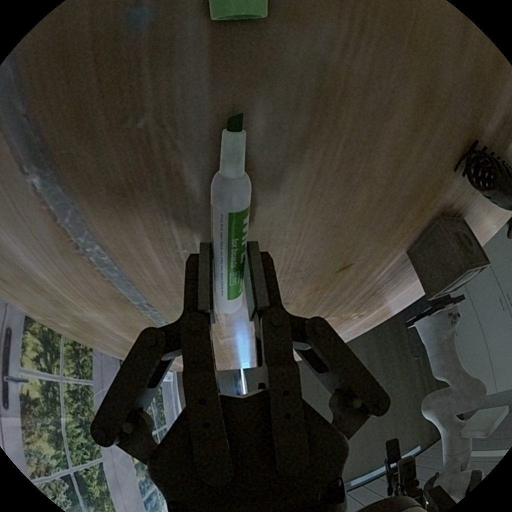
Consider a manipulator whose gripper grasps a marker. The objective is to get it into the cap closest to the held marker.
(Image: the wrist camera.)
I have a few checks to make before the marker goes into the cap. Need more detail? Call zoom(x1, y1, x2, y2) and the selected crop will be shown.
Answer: zoom(80, 0, 310, 230)
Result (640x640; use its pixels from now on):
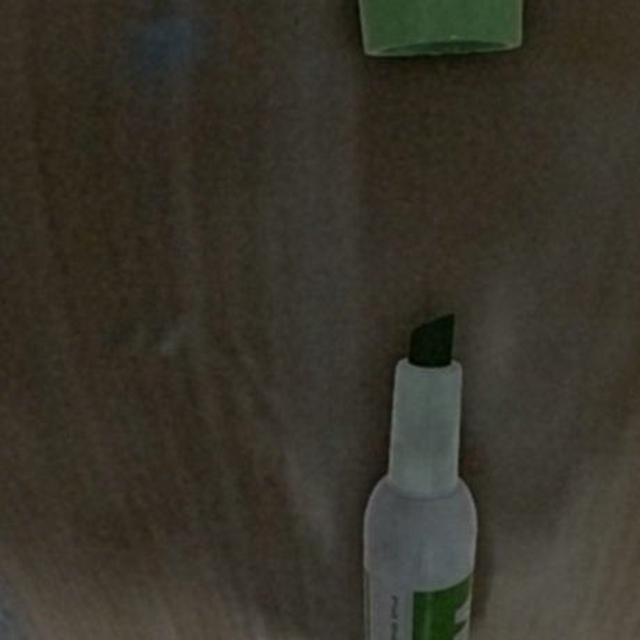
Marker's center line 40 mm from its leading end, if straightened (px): (458, 556)
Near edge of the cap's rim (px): (443, 41)
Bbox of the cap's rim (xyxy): [376, 40, 509, 54]

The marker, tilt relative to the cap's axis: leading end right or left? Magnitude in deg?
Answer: Right, 8 degrees

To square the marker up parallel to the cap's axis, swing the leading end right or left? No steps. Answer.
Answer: Left
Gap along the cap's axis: 32.6 mm
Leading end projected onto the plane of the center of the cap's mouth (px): (425, 46)

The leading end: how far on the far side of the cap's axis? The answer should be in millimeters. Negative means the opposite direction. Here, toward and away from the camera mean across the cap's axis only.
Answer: -2.0
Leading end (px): (441, 312)
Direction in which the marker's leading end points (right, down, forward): [0.10, -0.67, -0.74]

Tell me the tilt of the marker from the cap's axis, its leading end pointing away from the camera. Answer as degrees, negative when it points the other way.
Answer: 8

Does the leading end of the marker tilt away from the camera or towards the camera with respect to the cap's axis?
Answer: Away
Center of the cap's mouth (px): (442, 47)
